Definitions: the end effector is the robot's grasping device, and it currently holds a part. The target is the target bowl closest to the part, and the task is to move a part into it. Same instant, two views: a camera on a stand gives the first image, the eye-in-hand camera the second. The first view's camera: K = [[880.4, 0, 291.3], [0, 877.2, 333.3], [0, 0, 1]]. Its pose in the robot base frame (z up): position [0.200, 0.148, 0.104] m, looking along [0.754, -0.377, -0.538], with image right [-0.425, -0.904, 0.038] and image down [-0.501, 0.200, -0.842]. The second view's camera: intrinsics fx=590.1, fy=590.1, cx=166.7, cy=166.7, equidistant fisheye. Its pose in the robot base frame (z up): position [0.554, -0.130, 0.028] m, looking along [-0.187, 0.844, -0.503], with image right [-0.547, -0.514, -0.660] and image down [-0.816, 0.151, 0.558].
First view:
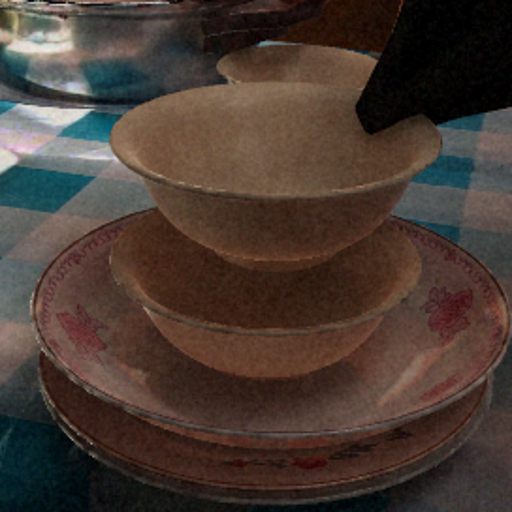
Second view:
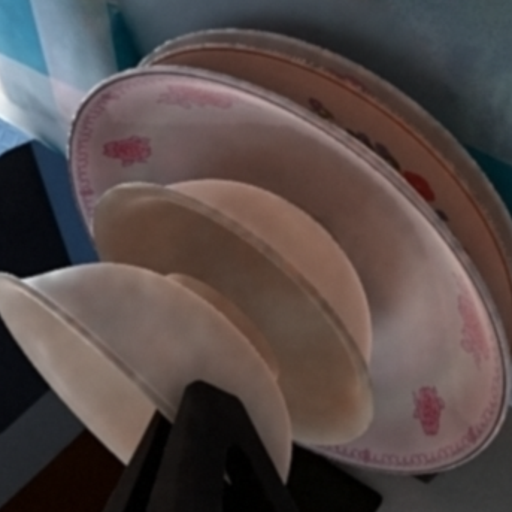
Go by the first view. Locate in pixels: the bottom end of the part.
(275,241)
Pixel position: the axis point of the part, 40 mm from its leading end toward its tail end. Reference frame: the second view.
(128,421)
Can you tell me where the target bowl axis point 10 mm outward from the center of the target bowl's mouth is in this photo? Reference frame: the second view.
(198,350)
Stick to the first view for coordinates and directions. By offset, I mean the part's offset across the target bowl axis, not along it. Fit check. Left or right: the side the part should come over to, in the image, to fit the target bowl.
Left
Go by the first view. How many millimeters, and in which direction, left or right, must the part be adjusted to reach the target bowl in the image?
2.8 mm, left
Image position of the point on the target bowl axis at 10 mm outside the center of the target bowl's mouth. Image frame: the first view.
(268,227)
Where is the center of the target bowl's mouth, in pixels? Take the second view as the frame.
(218,329)
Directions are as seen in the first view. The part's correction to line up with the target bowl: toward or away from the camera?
Toward
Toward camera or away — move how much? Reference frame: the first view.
3.5 mm toward the camera.
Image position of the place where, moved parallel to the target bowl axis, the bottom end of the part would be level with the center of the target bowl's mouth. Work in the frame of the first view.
(275,247)
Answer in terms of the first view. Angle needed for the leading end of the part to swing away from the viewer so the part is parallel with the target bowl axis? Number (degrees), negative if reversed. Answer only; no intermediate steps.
0
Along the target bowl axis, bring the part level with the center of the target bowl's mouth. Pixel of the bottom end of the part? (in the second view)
(222,325)
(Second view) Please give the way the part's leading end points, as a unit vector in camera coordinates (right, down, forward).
[0.68, -0.55, 0.49]
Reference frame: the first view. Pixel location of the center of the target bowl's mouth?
(268,251)
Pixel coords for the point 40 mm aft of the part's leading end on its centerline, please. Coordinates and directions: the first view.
(276,139)
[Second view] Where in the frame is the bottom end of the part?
(217,332)
